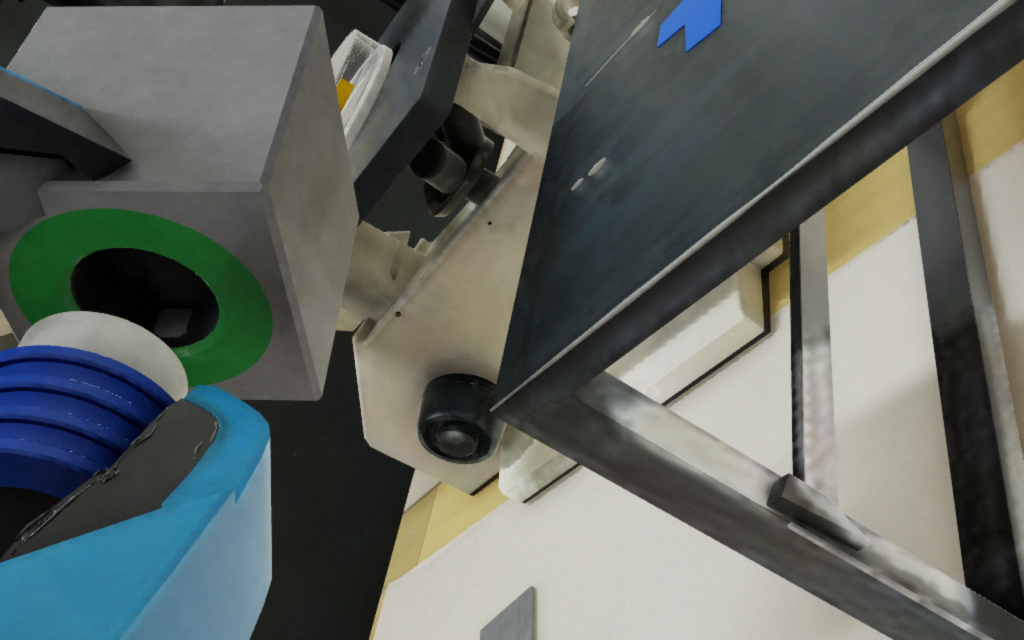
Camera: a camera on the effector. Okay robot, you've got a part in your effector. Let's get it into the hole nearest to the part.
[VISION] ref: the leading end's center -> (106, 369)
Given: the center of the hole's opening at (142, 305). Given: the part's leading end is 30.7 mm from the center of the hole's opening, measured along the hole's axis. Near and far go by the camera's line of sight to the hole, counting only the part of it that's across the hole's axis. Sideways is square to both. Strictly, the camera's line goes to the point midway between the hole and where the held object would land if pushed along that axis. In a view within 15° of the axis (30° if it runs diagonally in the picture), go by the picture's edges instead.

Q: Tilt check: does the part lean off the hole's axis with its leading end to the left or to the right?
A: right
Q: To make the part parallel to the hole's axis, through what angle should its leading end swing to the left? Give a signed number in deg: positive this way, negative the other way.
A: 3
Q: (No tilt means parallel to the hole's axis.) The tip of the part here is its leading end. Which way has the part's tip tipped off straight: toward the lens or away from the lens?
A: Away from the lens, by 5°.
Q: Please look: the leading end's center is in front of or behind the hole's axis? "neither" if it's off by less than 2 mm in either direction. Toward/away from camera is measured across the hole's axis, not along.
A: in front
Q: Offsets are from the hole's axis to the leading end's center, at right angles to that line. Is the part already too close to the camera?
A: Yes
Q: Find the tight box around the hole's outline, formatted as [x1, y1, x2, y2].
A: [62, 249, 220, 354]
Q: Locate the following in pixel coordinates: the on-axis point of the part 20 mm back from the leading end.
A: (70, 446)
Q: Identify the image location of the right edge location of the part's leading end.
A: (186, 397)
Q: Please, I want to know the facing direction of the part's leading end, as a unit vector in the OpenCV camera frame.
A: [0.03, -0.67, 0.74]
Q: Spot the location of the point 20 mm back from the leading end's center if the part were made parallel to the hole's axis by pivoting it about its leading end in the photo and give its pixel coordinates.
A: (74, 453)
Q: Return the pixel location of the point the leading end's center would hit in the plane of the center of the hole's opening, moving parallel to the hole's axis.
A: (147, 260)
